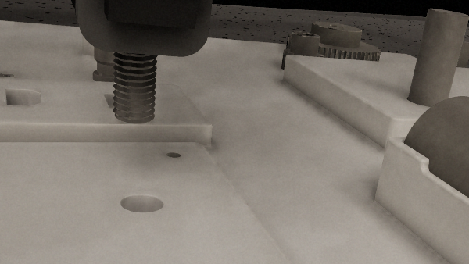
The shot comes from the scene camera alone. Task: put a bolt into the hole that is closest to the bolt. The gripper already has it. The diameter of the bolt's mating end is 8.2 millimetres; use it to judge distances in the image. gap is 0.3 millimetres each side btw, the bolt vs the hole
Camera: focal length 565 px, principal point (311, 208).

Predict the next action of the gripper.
Tilt the bolt's rear end 5° away from the viewer, pivoting on its leading end. Move the bolt 2 mm to the right and 3 mm toward the viewer. Then push it straight in.
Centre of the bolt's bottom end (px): (134, 115)
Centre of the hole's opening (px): (142, 202)
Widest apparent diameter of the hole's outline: 42 px
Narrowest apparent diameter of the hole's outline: 17 px
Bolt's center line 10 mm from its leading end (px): (135, 68)
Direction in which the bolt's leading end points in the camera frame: [-0.18, 0.86, 0.48]
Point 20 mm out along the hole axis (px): (144, 114)
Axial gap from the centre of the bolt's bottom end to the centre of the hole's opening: 19 mm
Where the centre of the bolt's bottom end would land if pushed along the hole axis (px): (132, 197)
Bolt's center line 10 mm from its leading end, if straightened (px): (134, 67)
